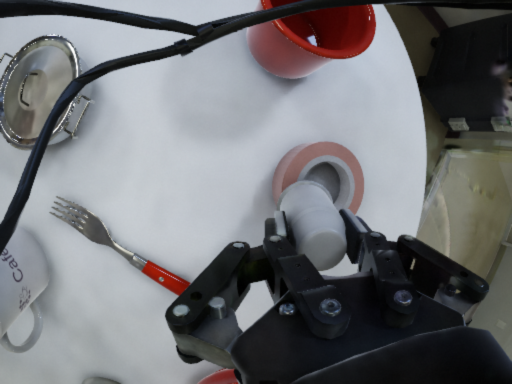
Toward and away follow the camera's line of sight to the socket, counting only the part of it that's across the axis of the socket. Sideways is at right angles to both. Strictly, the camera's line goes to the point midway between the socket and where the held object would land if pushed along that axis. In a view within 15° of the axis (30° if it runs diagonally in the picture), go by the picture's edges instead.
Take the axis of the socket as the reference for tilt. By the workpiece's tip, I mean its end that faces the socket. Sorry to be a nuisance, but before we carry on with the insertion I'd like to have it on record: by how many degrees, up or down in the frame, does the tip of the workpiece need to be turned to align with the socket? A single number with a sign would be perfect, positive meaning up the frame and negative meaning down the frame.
-12°
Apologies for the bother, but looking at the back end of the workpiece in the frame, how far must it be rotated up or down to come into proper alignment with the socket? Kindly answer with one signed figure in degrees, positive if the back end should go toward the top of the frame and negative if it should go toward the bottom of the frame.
+12°
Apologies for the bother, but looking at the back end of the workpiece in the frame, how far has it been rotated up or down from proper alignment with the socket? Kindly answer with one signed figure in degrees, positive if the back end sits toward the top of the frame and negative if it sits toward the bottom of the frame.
-12°
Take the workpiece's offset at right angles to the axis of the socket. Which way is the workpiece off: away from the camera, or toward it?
toward
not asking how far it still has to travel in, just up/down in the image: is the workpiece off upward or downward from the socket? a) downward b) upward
a
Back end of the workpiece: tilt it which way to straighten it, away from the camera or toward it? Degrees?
Away from the camera, 11°
